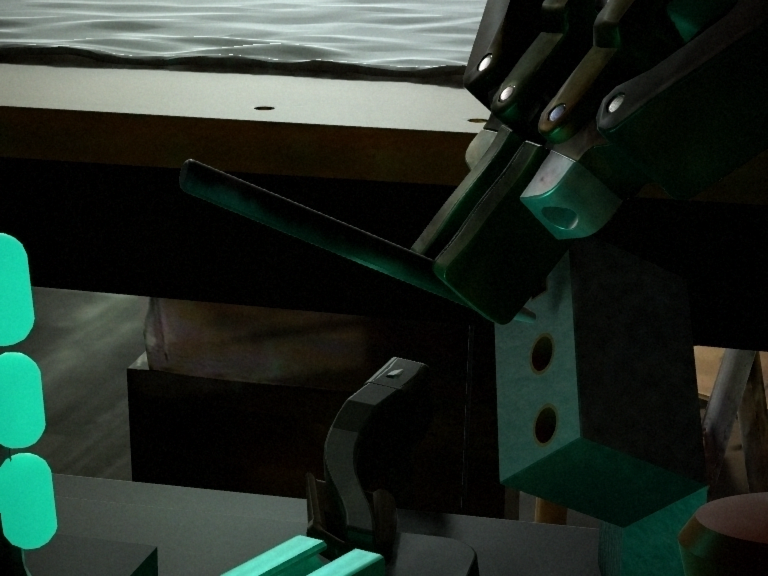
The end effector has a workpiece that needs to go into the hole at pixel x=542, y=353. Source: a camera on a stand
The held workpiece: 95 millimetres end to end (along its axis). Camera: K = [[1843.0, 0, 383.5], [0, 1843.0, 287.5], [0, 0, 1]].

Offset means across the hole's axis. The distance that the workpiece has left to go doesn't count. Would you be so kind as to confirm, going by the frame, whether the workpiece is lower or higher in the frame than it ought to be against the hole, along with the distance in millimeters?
Higher, 6.9 mm
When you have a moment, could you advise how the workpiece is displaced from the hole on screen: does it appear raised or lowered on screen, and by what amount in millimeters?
Raised, 6.9 mm
